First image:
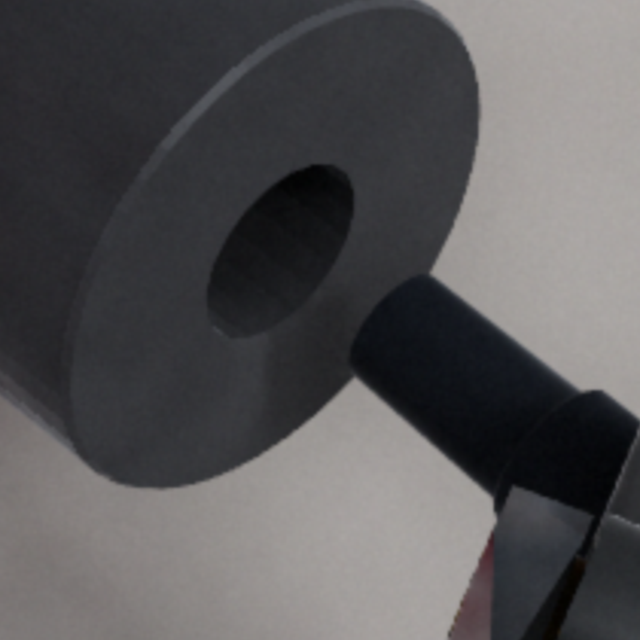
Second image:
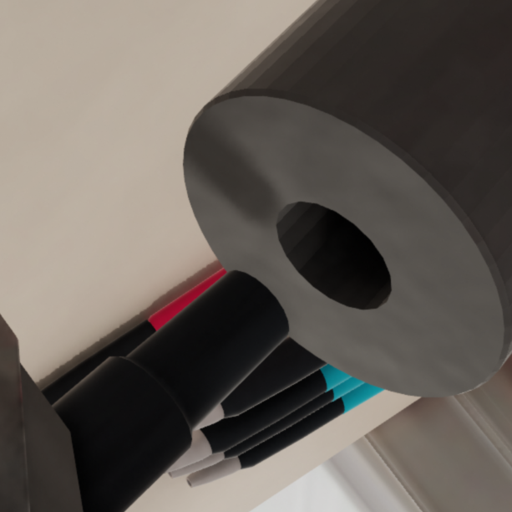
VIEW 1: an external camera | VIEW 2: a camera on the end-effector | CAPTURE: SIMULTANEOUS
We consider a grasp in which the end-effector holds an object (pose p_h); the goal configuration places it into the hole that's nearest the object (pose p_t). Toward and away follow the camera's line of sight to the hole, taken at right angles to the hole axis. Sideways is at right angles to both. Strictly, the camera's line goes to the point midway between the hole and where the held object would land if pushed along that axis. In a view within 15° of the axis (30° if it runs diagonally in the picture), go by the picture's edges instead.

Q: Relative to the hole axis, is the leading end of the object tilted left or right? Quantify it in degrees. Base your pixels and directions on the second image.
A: 5° right
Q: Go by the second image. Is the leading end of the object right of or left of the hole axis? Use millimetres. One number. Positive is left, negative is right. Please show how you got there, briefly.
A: Leading end at (255, 306), hole at (332, 257)
Gap along the axis ≈ 8.1 mm
Pushed straight in, it lands at (308, 248)
Its miss has a component of 23.5 px left
Scale that way ≈ 10.84 px/mm
Offset = 23.5 / 10.84 = 2.2 mm
Answer: 2.2
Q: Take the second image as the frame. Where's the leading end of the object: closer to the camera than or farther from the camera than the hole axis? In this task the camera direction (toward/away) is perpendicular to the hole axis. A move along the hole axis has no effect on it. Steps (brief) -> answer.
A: The second image: leading end at (255, 306), hole at (332, 257)
The first image: leading end at (394, 326), hole at (281, 251)
Let g be the gap along the axis, d the offset away from the second image's camera, and s the offset to the right in the second image
s ≈ -2.2 mm
In the second image it looks 7.9 mm out along the axis: 0.85 g + 0.52 d + 0.01 s = 7.9
In the first image it looks -0.5 mm across the axis (down is positive): -0.87 d - 0.49 s = -0.5
Solving: g = 8.2 mm, d = 1.8 mm
Answer: Farther
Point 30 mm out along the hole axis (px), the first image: (626, 510)
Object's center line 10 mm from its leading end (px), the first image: (507, 420)
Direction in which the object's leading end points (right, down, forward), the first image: [-0.71, -0.57, 0.41]
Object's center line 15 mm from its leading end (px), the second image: (139, 411)
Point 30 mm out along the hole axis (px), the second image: (119, 492)
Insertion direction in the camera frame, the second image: [0.62, -0.66, 0.42]
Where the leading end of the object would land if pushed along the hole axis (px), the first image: (304, 258)
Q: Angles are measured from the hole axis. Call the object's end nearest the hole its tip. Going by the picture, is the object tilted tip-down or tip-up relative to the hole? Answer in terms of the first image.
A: tip-up
